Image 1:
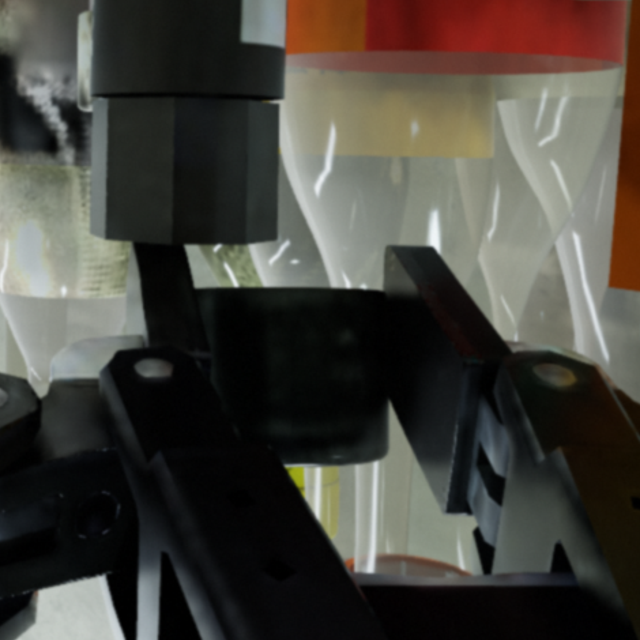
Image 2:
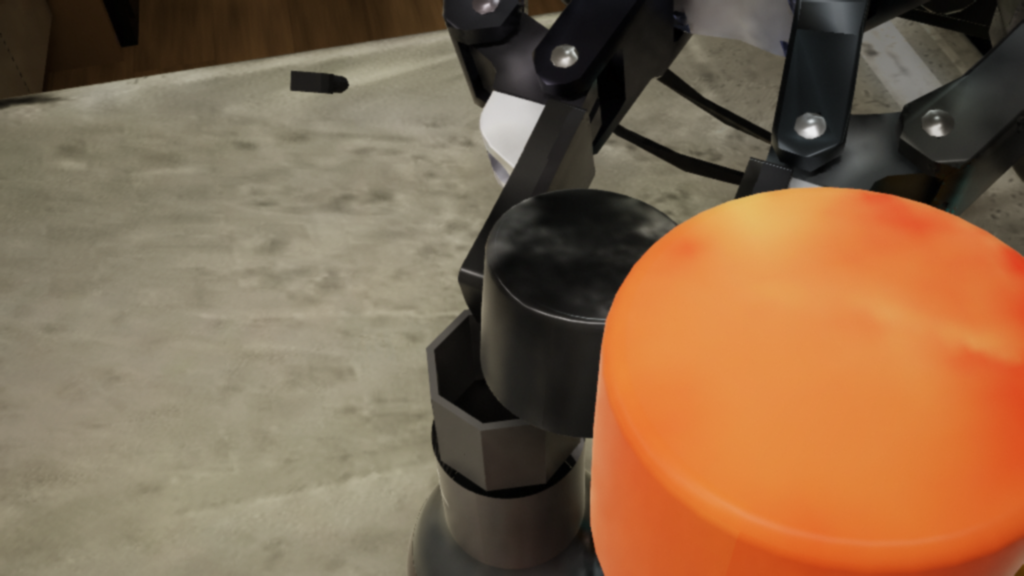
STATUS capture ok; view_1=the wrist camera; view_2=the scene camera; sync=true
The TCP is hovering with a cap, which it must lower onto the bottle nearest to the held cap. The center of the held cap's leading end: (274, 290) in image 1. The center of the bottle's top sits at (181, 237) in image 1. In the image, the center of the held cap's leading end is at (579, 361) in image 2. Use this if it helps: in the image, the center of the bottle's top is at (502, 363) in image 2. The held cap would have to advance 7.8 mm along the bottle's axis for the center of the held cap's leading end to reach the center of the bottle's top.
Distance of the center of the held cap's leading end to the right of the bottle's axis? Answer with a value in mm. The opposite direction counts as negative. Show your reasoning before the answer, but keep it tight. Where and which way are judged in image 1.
Leading end at (274, 290), bottle at (181, 237)
Gap along the axis ≈ 7.8 mm
Pushed straight on, it lands at (275, 239)
Its miss has a component of 93.5 px to the right
Scale that way ≈ 6.6 px/mm
Offset = 93.5 / 6.6 = 14.2 mm
Final answer: 14.2

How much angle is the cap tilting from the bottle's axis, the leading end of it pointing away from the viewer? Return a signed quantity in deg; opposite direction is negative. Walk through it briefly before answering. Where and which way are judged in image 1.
Leading end at (274, 290)
20 mm back along its center line: (277, 425)
If it were straight, that would be at (271, 422)
The difference has a component of 5.0 px toward the viewer
At about 1.62 px/mm, that's 5.0 / 1.62 = 3.1 mm
Its back end leans asin(3.1 / 20) = 9° that way, so its leading end points away from the viewer
Final answer: 9

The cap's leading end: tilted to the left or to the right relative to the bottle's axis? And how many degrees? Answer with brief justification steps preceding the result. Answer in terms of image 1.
Leading end at (274, 290)
20 mm back along its center line: (277, 425)
If it were straight, that would be at (271, 422)
The difference has a component of 4.7 px to the right
At about 6.72 px/mm, that's 4.7 / 6.72 = 0.7 mm
Its back end leans asin(0.7 / 20) = 2° that way, so its leading end points to the left
Final answer: 2° left
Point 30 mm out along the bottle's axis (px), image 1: (177, 433)
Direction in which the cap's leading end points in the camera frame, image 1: [0.00, -0.99, 0.17]
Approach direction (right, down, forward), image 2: [0.03, 0.65, 0.76]
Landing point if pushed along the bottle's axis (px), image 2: (578, 388)
